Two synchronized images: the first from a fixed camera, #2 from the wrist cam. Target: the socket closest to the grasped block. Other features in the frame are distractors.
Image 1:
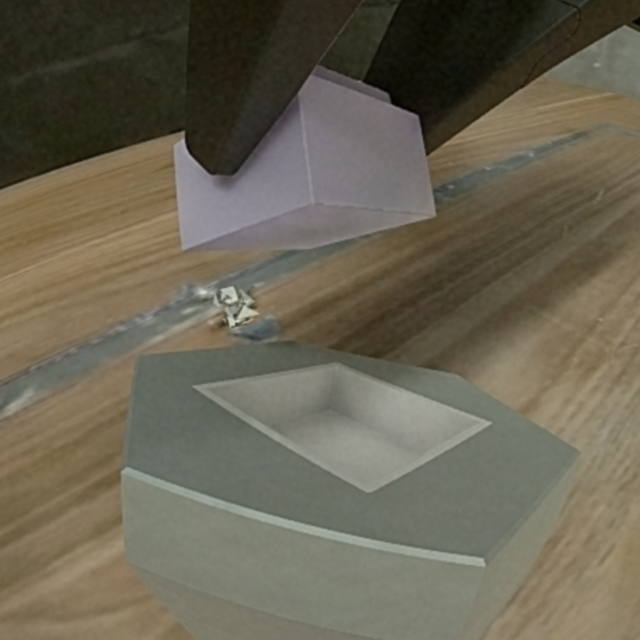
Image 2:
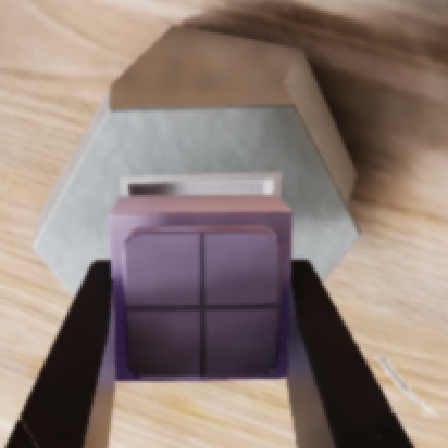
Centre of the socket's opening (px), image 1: (348, 409)
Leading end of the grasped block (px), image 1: (310, 233)
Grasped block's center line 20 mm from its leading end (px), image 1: (296, 122)
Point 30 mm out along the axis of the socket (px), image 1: (379, 234)
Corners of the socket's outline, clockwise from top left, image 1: (206, 388), (337, 365), (480, 421), (366, 482)
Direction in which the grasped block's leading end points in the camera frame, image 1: [0.15, 0.99, -0.06]
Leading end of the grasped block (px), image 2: (198, 271)
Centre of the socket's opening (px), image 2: (200, 242)
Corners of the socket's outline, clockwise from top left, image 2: (128, 183), (273, 179), (264, 293), (133, 299)
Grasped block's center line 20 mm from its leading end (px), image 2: (202, 301)
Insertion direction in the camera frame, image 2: [-0.12, -0.52, 0.85]
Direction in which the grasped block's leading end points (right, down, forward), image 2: [-0.05, -0.18, 0.98]
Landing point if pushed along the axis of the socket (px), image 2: (186, 201)
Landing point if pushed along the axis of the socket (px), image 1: (285, 389)

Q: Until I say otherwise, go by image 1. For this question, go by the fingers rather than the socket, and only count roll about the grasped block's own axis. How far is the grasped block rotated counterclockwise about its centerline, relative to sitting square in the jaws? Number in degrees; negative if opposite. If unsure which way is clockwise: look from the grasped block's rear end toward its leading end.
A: 0

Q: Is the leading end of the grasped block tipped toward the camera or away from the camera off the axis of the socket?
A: Toward

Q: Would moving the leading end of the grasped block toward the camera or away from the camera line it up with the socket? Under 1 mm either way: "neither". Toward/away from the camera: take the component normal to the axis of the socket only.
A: Toward

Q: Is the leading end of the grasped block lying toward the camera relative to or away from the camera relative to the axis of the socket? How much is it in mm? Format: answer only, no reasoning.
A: Away, 4.8 mm

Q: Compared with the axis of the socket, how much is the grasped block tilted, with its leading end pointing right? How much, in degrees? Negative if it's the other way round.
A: 18

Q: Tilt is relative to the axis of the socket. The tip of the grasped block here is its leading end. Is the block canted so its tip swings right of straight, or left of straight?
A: Right

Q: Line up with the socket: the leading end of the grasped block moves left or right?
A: Right

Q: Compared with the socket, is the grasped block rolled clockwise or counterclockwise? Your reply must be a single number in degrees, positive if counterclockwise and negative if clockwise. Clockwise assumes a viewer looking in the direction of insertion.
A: 0

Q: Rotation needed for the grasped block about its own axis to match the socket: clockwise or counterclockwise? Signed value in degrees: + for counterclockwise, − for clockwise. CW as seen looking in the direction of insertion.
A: 0
